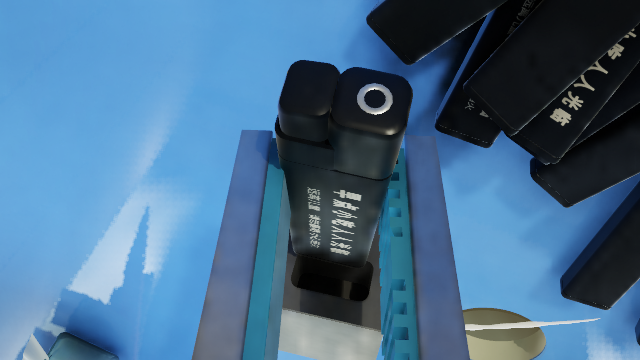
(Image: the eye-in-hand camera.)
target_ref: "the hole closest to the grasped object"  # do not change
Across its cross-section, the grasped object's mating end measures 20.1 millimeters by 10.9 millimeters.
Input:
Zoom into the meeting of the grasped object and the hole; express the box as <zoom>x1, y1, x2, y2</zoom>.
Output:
<zoom>180, 0, 510, 330</zoom>
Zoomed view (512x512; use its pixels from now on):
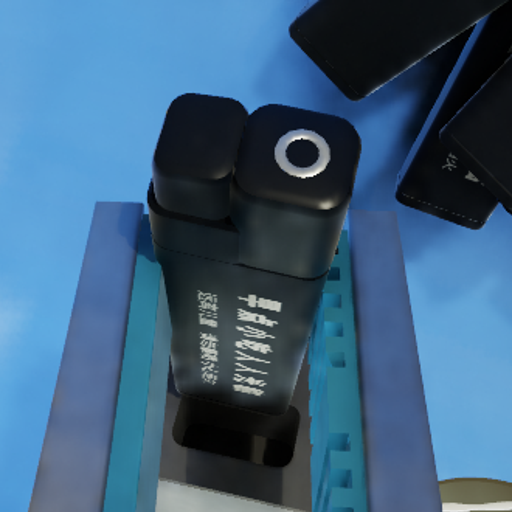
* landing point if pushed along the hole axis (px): (235, 386)
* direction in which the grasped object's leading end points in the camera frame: [0.00, 0.38, 0.92]
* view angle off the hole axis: 24 degrees
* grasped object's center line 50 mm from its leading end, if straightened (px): (243, 200)
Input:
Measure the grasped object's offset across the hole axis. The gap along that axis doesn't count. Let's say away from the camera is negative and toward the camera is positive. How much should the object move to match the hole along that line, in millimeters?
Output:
+7.4 mm
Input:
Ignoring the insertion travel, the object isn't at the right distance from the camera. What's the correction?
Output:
Bring it closer to the camera.
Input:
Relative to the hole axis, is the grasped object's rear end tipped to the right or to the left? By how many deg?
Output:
0 degrees
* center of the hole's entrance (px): (236, 425)
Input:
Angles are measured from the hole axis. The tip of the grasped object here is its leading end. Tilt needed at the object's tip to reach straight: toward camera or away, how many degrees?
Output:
Toward, 11°
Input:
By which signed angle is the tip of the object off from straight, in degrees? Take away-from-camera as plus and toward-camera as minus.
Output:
+11°
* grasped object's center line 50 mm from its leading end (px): (243, 263)
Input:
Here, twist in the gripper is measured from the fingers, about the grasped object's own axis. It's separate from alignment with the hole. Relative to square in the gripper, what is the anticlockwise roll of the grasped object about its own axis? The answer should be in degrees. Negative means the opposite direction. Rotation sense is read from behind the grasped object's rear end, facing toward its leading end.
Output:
-11
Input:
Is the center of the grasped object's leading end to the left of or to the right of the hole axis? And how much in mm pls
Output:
left, 0.5 mm
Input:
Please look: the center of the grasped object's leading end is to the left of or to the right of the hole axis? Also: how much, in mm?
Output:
left, 0.5 mm
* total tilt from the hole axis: 11 degrees
